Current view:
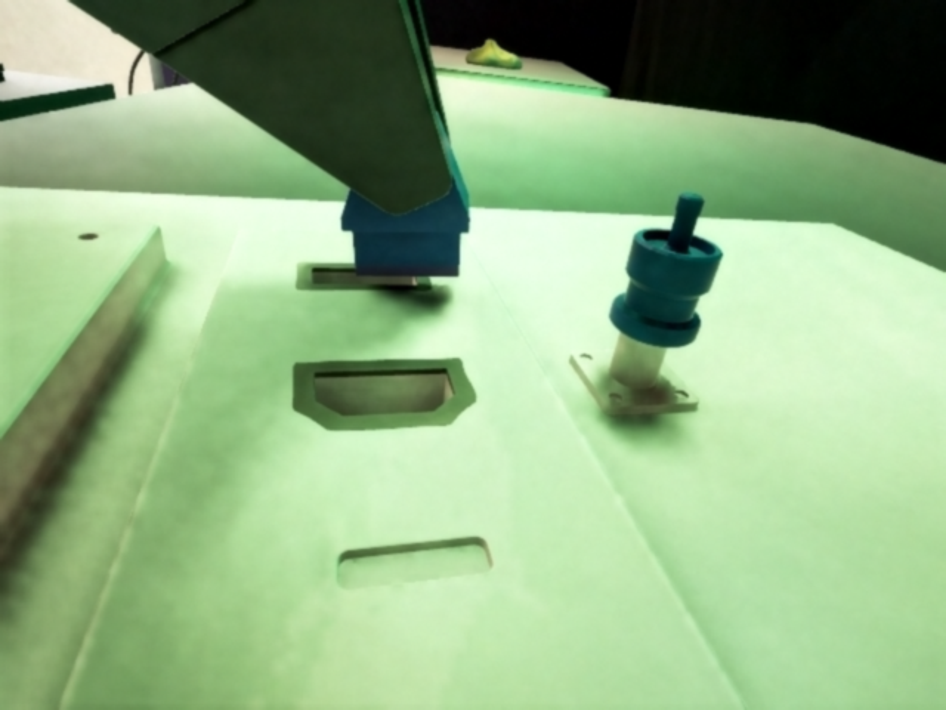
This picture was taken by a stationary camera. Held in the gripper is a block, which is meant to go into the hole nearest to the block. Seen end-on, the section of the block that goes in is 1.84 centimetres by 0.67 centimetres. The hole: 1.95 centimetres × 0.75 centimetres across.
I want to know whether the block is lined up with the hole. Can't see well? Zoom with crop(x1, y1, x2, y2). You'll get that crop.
crop(240, 110, 600, 470)
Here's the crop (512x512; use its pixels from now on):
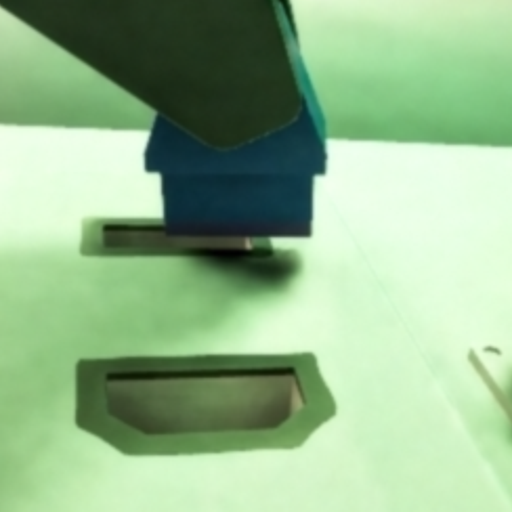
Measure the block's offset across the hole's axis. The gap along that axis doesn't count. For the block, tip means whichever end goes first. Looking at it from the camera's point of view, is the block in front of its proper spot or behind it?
front
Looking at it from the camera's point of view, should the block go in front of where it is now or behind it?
behind
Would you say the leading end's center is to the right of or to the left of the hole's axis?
right
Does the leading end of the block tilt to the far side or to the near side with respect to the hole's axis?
far side
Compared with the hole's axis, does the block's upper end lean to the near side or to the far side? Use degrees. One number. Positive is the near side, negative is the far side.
+10
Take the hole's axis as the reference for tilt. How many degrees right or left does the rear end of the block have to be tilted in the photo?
5° right.
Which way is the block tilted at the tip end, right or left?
Right
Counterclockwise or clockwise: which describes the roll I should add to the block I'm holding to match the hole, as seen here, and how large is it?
Counterclockwise, 10°.
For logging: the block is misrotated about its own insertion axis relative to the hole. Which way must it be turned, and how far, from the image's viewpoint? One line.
counterclockwise 10 degrees
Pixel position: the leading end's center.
[240, 223]
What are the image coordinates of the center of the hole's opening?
[177, 236]
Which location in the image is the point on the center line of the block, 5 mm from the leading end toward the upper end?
[239, 188]
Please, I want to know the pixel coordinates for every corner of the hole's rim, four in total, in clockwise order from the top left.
[102, 224], [247, 226], [254, 249], [101, 247]
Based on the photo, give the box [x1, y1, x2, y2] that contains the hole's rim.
[101, 224, 254, 249]
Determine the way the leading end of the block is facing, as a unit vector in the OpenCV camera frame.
[-0.04, 0.75, 0.66]
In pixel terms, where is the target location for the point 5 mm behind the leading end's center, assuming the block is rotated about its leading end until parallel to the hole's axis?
[242, 186]
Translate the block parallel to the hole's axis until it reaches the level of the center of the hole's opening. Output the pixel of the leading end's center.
[239, 248]
